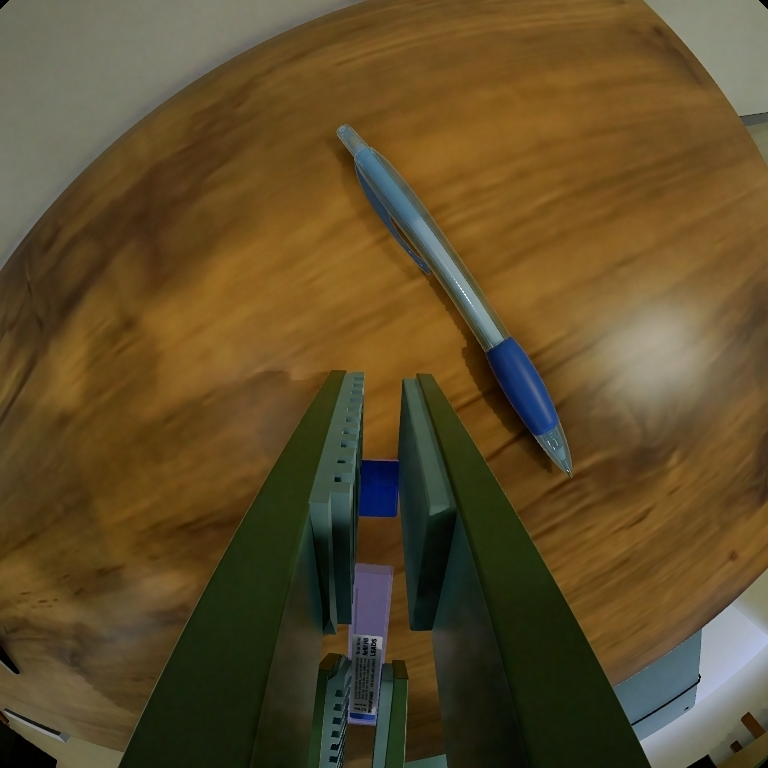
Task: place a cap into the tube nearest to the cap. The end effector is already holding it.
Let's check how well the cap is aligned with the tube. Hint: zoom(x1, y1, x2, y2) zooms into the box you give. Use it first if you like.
zoom(280, 420, 510, 650)
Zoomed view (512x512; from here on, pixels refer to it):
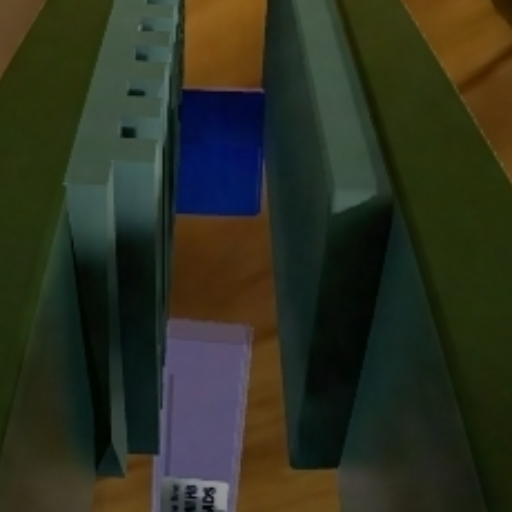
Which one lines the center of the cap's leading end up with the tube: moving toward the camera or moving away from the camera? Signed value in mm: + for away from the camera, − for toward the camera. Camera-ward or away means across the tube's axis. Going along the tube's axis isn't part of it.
4.2
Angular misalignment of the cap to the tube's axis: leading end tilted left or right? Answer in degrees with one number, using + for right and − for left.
1.3
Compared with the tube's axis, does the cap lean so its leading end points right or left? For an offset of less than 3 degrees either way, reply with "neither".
neither
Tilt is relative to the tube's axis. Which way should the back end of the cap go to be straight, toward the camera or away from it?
Toward the camera, by 11.4°.
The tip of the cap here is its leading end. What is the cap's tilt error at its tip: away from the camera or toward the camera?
The tip is off by 11.4° toward the camera.
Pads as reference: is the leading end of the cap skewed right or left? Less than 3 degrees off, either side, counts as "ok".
ok
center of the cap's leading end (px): [214, 212]
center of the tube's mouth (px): [205, 331]
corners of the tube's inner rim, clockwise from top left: [165, 318], [247, 326], [246, 343], [161, 335]
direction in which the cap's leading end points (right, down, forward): [-0.04, 0.99, -0.12]
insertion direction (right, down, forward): [-0.06, 0.99, 0.08]
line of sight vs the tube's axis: 56.8 degrees
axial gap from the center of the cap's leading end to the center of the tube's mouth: 17.4 mm
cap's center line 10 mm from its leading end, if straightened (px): [220, 120]
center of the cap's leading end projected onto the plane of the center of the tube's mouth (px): [205, 351]
